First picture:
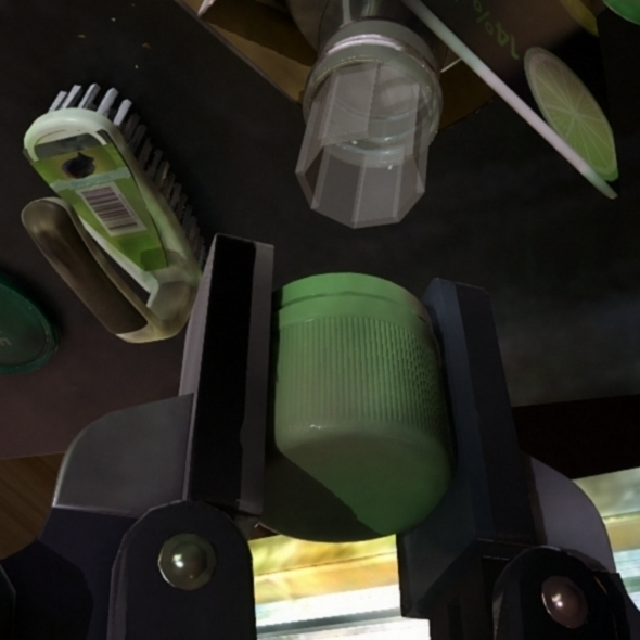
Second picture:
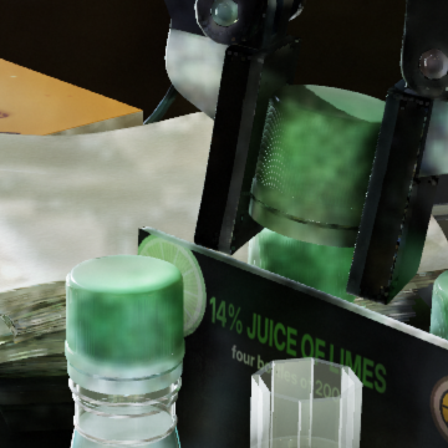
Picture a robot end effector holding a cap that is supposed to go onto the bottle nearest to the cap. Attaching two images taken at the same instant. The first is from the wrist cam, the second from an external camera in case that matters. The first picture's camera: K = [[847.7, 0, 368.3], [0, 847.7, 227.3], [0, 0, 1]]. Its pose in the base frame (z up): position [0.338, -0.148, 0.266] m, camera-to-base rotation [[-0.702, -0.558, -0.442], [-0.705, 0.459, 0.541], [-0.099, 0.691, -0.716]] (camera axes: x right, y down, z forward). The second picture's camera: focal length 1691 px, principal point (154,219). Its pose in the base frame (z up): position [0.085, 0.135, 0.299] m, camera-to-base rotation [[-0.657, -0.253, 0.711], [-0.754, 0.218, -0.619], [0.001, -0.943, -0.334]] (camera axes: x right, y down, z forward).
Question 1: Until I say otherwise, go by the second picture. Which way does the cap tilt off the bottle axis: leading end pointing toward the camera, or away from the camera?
toward
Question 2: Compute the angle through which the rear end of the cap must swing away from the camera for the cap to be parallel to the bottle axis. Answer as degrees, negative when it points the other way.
-2
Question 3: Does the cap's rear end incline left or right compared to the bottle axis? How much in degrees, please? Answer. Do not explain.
9 deg right
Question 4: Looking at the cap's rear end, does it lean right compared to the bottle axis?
yes
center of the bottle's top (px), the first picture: (359,182)
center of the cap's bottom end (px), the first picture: (338,337)
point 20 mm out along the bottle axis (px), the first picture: (344,274)
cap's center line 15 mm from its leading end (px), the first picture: (343,434)
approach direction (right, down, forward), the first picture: [0.10, -0.69, 0.72]
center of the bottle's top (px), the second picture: (306,379)
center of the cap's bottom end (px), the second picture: (315,223)
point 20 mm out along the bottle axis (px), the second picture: (310,280)
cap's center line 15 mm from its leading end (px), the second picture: (331,144)
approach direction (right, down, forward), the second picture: [0.00, 0.94, 0.33]
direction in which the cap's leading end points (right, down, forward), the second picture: [-0.16, 0.94, 0.31]
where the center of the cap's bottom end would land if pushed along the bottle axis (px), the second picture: (309,379)
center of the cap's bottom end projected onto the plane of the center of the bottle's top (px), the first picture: (363,183)
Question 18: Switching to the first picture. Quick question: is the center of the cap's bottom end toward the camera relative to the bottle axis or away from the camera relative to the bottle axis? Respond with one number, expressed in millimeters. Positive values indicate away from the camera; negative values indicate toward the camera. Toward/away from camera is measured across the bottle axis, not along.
0.0
